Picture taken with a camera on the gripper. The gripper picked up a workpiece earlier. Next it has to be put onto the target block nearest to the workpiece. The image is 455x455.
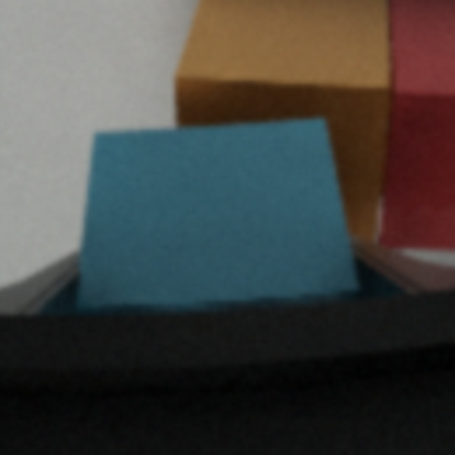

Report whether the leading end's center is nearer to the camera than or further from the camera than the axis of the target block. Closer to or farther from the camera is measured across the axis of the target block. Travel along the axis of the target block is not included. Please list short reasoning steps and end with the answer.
Leading end at (216, 207), target block at (279, 167)
Gap along the axis ≈ 13.1 mm
Pushed straight on, it lands at (225, 164)
Its miss has a component of 6.0 px further from the camera
Scale that way ≈ 3.95 px/mm
Offset = 6.0 / 3.95 = 1.5 mm
=> Further
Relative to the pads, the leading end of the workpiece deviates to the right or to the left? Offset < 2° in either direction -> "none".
none
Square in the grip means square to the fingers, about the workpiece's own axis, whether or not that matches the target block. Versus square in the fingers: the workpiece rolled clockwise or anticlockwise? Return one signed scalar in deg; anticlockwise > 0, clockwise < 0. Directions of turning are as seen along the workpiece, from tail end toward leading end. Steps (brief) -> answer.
Across its leading end, its midline runs from (107, 212) to (324, 199)
Square in the fingers, that would run from (107, 211) to (324, 201)
So it's rolled about 1° anticlockwise
=> 1
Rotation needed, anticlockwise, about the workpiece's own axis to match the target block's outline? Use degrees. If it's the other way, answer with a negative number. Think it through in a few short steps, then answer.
Across its leading end, its midline runs from (107, 212) to (324, 199)
Matched to the target block, that would run from (107, 209) to (324, 202)
So it's rolled about 2° anticlockwise
=> -2
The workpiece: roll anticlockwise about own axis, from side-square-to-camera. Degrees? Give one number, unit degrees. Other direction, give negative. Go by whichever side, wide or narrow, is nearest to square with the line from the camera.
2
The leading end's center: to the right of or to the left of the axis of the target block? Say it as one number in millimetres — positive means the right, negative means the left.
-10.4
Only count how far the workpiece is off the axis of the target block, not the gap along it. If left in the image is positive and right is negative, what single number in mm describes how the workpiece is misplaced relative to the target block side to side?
+10.4 mm
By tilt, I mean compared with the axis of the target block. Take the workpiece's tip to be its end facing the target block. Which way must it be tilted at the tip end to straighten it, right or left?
right
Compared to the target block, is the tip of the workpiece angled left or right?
Left.
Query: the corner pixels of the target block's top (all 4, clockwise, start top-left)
(172, 74), (392, 87), (375, 247), (179, 234)
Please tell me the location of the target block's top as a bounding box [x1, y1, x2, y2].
[172, 74, 392, 247]
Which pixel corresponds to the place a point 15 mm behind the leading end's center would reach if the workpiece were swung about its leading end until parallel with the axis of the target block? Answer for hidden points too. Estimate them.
(203, 263)
